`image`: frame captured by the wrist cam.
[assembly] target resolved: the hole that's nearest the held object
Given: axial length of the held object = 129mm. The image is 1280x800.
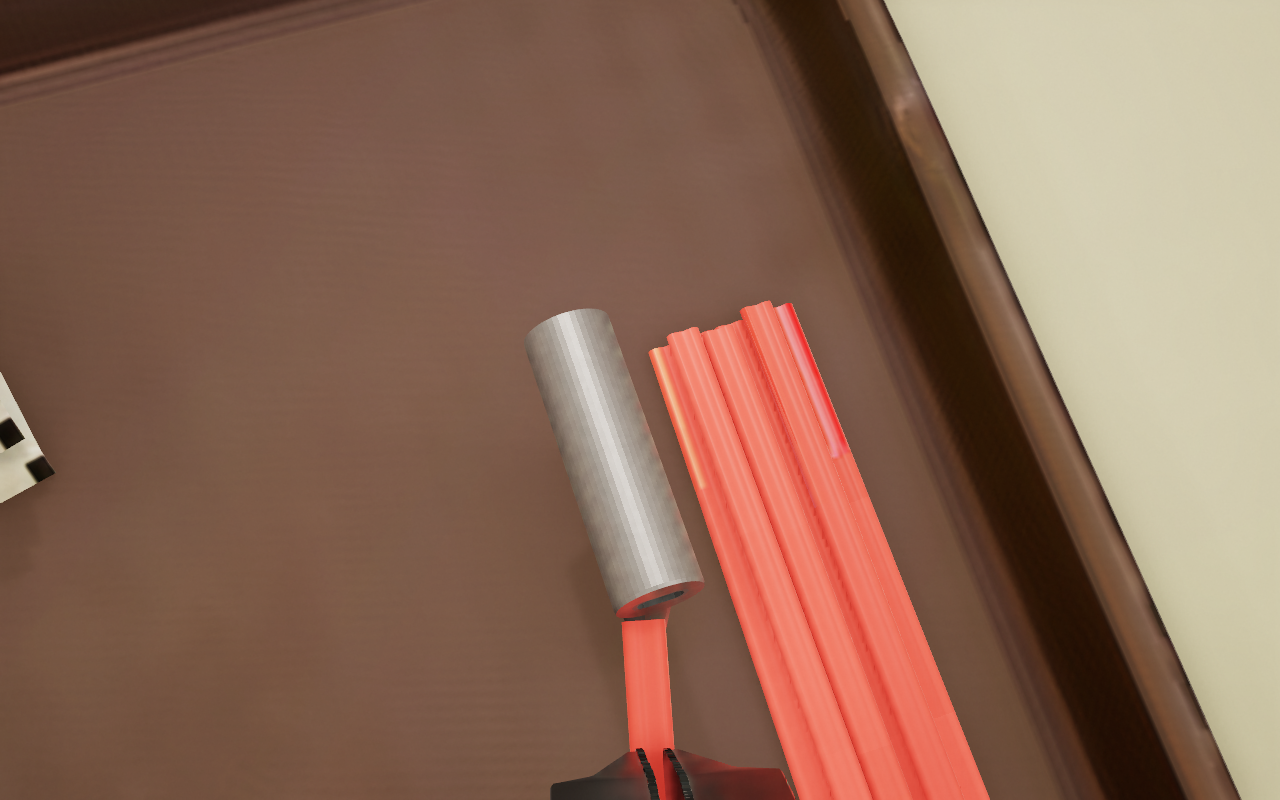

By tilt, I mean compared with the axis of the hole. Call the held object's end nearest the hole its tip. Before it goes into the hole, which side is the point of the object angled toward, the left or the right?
It's angled toward the right.
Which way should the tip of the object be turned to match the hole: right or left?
Left
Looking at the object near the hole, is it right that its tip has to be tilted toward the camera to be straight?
No
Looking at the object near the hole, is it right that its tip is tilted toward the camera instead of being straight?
Yes
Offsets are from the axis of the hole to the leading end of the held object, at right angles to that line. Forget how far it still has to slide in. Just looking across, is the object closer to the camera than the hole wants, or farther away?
farther away
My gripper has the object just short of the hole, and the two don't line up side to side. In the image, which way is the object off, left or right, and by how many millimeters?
Left, 3.5 mm
